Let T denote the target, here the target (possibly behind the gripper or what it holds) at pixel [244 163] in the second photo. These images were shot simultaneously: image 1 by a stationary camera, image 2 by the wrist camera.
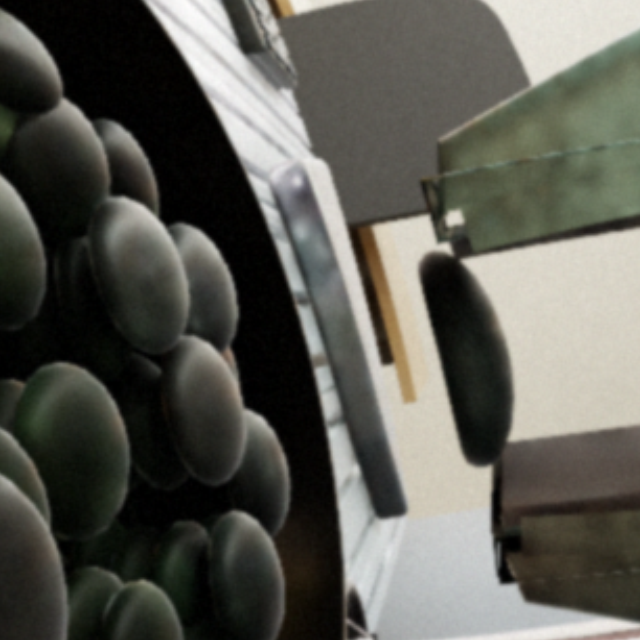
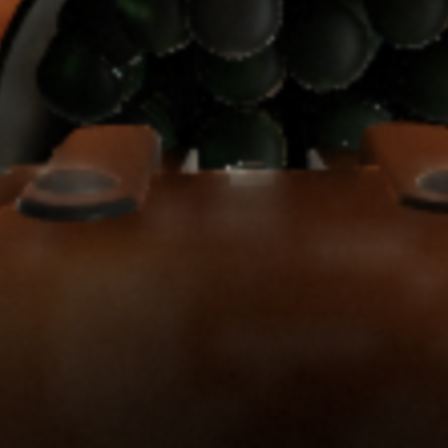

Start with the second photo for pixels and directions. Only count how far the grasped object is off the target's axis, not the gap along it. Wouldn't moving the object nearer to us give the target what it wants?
No
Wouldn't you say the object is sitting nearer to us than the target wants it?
Yes
